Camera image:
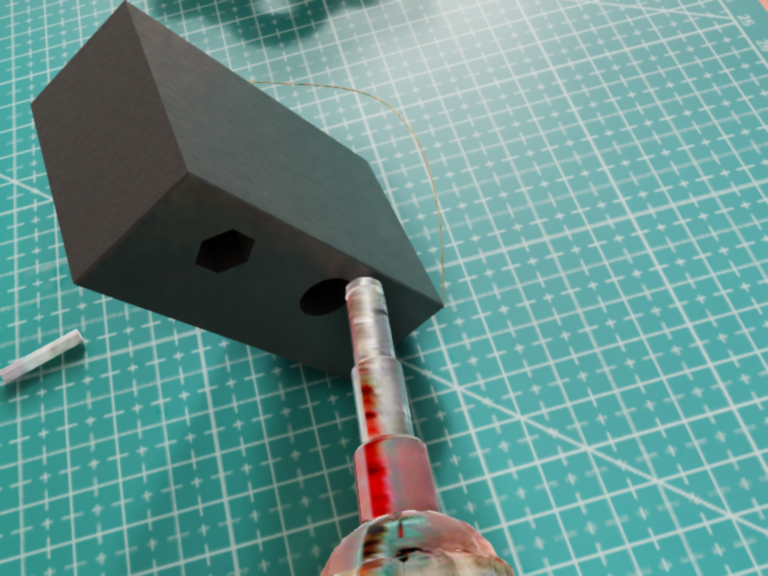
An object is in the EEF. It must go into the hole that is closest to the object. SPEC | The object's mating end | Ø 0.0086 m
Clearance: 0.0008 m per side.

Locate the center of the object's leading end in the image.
(362, 285)
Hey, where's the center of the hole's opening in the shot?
(326, 297)
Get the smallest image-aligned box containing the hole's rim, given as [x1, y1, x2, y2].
[299, 278, 353, 315]
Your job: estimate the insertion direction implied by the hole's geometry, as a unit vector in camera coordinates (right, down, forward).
[-0.37, -0.74, 0.56]
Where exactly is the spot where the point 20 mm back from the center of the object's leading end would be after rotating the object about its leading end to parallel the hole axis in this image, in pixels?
(405, 375)
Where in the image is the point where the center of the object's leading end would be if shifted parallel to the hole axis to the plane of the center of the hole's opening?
(360, 280)
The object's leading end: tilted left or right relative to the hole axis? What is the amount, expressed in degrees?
13° right
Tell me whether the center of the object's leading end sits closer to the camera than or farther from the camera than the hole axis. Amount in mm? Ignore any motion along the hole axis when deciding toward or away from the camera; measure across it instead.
1 mm closer
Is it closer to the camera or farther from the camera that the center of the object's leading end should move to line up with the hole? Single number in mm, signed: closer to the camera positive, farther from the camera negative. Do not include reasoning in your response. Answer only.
-1
